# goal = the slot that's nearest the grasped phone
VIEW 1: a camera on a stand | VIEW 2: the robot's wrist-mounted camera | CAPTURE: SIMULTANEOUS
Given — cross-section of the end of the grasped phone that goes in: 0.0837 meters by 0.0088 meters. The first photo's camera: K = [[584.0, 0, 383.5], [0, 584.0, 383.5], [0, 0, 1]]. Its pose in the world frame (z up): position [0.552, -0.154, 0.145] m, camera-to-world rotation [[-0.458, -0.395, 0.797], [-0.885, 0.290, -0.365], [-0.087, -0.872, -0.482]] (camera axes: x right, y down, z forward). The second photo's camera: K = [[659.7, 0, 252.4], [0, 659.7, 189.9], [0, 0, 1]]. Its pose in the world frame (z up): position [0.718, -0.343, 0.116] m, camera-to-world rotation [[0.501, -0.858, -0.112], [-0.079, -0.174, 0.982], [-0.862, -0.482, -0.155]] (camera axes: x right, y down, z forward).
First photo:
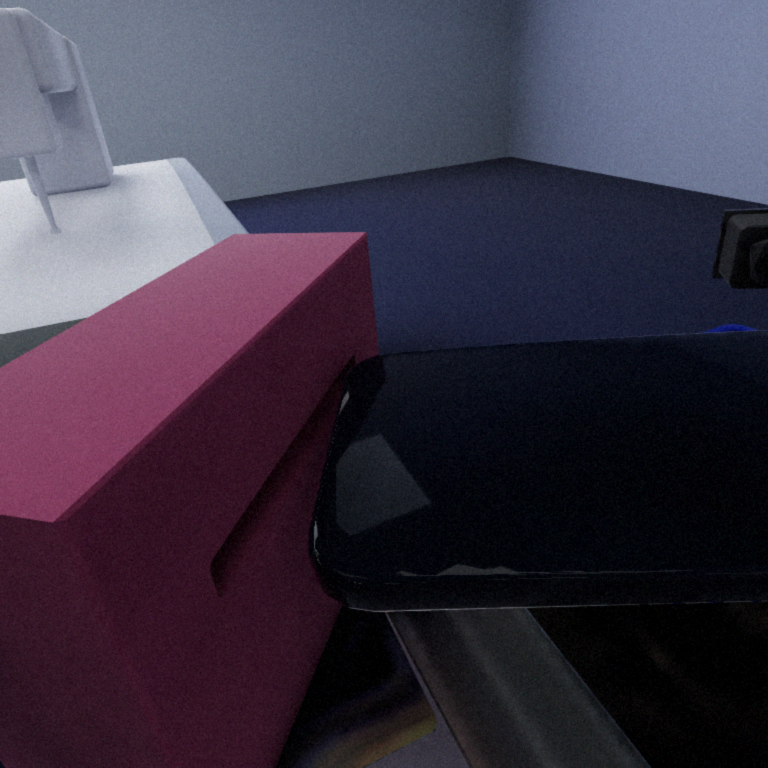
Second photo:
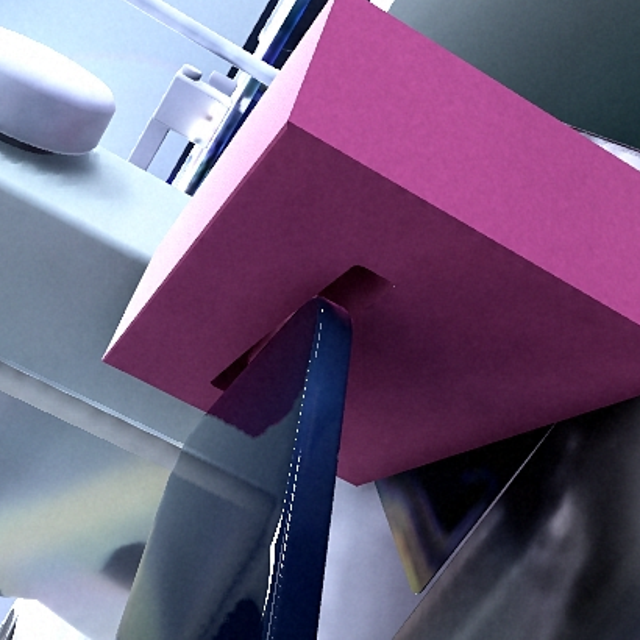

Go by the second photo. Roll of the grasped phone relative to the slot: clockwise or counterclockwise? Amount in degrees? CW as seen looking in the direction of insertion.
counterclockwise, 1.1°
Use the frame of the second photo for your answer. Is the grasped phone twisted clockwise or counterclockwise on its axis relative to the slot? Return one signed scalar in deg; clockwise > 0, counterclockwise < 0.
-1.1
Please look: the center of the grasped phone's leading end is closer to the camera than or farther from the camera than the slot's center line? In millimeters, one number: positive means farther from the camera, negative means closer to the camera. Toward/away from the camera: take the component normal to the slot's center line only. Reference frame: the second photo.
3.2
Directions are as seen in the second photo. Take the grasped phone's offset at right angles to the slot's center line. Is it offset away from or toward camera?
Away
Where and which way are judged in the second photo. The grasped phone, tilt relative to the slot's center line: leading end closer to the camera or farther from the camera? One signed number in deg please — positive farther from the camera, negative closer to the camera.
11.8
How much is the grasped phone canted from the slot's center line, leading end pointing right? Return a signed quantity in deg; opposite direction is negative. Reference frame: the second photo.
-3.2
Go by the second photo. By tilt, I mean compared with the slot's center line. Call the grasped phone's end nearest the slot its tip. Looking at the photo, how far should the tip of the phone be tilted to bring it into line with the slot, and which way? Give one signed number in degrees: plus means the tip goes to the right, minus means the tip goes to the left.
3.2°
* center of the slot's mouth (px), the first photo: [302, 448]
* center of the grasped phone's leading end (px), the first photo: [330, 452]
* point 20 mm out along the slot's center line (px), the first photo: [380, 456]
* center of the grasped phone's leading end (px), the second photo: [256, 375]
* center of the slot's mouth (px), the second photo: [284, 343]
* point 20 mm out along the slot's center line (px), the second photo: [263, 415]
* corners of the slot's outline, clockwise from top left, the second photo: [206, 382], [356, 262], [398, 285], [236, 397]
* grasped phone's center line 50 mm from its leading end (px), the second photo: [205, 582]
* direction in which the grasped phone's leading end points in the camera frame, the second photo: [0.20, -0.58, 0.79]
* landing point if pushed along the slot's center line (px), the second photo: [266, 343]
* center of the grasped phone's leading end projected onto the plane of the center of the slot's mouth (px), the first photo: [293, 448]
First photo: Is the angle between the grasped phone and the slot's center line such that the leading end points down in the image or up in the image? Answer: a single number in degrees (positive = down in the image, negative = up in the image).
8.1
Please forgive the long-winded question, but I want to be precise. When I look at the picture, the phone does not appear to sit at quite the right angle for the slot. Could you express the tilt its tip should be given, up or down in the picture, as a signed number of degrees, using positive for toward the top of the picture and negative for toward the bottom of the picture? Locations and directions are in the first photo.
+8.1°
